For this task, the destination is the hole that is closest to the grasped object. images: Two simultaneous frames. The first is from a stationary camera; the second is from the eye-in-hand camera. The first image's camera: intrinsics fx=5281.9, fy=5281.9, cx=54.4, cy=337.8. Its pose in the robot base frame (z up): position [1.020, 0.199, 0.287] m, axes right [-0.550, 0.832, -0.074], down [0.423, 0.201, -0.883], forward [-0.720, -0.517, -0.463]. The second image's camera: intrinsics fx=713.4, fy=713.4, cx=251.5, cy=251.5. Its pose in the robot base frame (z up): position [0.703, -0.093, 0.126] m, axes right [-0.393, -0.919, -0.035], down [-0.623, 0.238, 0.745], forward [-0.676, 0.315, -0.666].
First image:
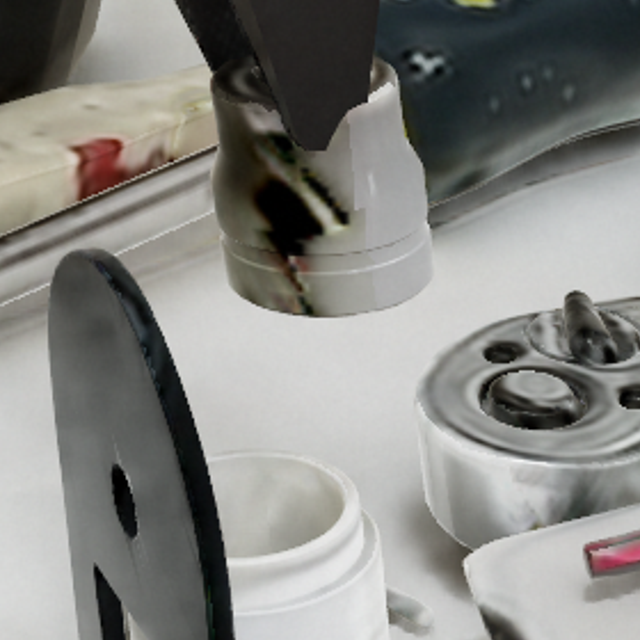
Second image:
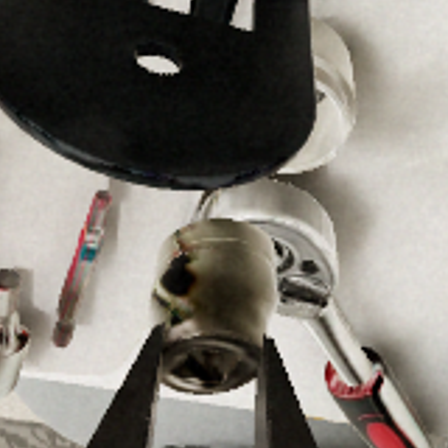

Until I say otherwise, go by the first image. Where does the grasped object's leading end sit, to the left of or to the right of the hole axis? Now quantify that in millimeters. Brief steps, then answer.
Leading end at (330, 278), hole at (245, 505)
Gap along the axis ≈ 29.1 mm
Pushed straight in, it lands at (344, 532)
Its miss has a component of 97.7 px to the right
Scale that way ≈ 9.79 px/mm
Offset = 97.7 / 9.79 = 10.0 mm
=> Right, 10.0 mm
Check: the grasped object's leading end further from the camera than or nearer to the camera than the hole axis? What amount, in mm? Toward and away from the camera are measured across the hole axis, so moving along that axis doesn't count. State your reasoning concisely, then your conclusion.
The first image: leading end at (330, 278), hole at (245, 505)
The second image: leading end at (216, 256), hole at (286, 126)
Let g be the gap along the axis, d the offset away from the first image's camera, and s the offset to the right in the first image
s ≈ 10.0 mm
In the first image it looks 21.8 mm out along the axis: 0.87 g + 0.49 d - 0.01 s = 21.8
In the second image it looks -11.4 mm across the axis (right is positive): 0.81 d - 0.58 s = -11.4
Solving: g = 29.1 mm, d = -6.9 mm
=> Nearer, 6.9 mm
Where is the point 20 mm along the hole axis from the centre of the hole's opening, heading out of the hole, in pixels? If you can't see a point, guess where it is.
(233, 333)
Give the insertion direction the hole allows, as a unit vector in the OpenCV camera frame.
[0.07, 0.88, 0.46]
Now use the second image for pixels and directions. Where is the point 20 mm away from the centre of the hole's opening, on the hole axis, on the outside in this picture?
(285, 200)
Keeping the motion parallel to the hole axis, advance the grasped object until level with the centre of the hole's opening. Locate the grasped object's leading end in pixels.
(226, 143)
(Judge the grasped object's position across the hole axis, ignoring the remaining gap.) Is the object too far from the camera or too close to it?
Too far from the camera, by 4.8 mm.
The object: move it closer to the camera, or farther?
Closer
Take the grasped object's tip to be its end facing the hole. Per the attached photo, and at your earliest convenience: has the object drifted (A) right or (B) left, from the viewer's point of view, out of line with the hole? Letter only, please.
B
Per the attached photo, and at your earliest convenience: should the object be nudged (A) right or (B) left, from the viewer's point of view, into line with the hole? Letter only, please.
A
